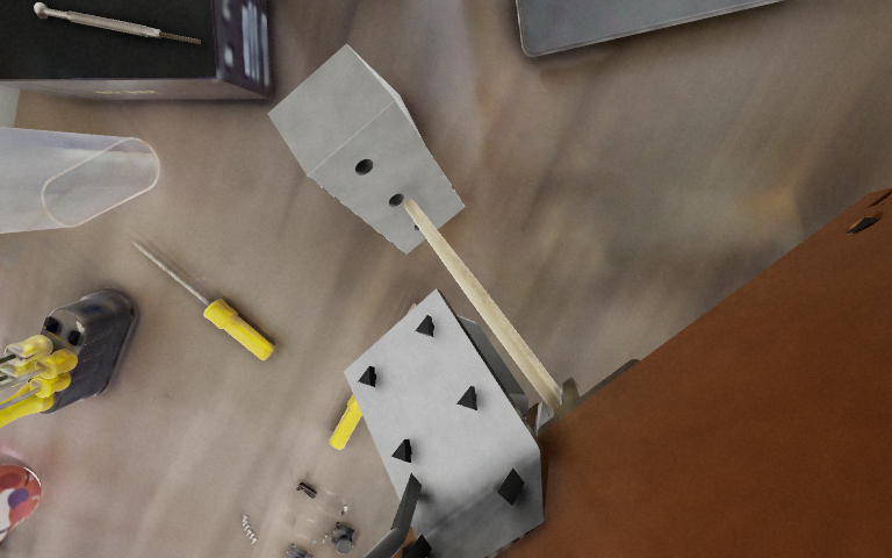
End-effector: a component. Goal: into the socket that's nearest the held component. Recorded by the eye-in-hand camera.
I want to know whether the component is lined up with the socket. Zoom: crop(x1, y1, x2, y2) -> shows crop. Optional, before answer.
crop(340, 160, 460, 280)
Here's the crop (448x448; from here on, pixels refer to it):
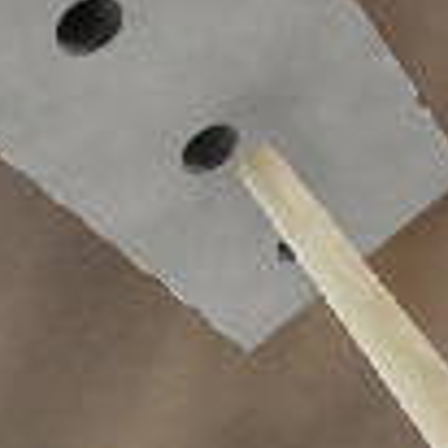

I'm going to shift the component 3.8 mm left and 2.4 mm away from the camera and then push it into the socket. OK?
Yes. It's already straight, so go ahead.
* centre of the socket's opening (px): (209, 148)
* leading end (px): (251, 155)
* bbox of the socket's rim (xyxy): [181, 123, 237, 173]
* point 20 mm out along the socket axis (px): (288, 254)
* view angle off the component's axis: 54.9°
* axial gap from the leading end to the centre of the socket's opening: 6.4 mm
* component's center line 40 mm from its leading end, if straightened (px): (423, 381)
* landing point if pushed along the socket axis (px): (226, 122)
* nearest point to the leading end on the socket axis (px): (234, 181)
